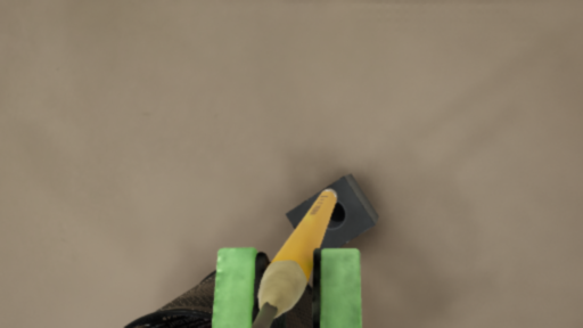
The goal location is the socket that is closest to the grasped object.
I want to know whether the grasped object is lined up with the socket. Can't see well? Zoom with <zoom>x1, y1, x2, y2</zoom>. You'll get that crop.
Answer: <zoom>270, 120, 390, 240</zoom>
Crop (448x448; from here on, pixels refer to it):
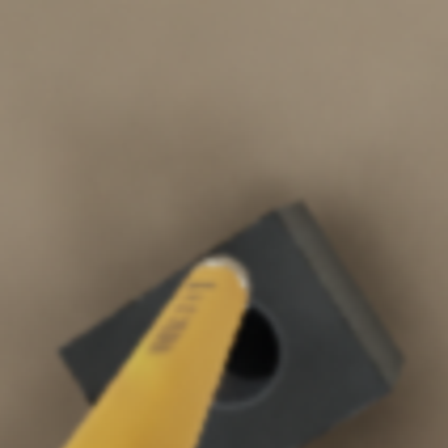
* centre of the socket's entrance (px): (227, 351)
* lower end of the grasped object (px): (220, 283)
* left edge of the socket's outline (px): (175, 350)
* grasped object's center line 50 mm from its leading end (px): (196, 330)
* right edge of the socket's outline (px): (280, 352)
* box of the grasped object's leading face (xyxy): [192, 256, 248, 311]
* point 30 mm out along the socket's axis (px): (191, 380)
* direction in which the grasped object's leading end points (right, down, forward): [0.11, -0.03, 0.99]
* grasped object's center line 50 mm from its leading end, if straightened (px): (151, 321)
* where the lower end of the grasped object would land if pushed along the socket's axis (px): (227, 280)
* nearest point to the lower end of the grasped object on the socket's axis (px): (221, 356)

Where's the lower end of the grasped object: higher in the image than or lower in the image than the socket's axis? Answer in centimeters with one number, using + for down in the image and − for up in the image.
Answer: -0.9

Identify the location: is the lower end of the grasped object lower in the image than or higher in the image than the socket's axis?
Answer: higher

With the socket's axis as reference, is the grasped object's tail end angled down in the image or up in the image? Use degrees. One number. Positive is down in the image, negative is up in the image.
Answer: +0.9

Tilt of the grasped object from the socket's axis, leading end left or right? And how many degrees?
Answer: left, 4.9 deg
